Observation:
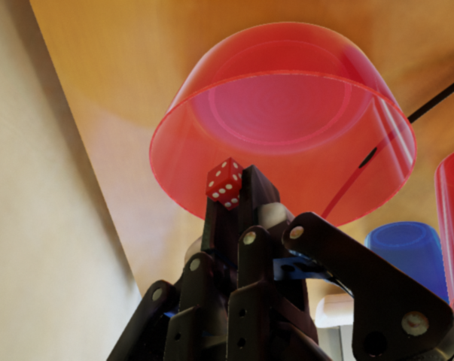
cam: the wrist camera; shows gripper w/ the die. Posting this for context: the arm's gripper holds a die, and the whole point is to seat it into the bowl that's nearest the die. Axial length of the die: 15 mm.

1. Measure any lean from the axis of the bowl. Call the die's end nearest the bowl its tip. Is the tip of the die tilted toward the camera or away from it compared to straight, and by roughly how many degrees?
Away from the camera, 12.4°
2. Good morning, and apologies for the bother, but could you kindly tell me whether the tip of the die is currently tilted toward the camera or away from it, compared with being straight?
Away
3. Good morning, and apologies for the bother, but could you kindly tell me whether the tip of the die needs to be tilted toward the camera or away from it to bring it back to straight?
Toward
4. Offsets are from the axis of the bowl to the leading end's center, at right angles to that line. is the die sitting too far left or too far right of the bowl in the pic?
too far left
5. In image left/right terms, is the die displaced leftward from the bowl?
Yes
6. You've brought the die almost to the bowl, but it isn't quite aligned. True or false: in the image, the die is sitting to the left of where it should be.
True
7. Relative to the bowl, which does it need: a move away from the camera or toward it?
away
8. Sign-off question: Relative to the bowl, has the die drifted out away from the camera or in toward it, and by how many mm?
In toward the camera, 7 mm
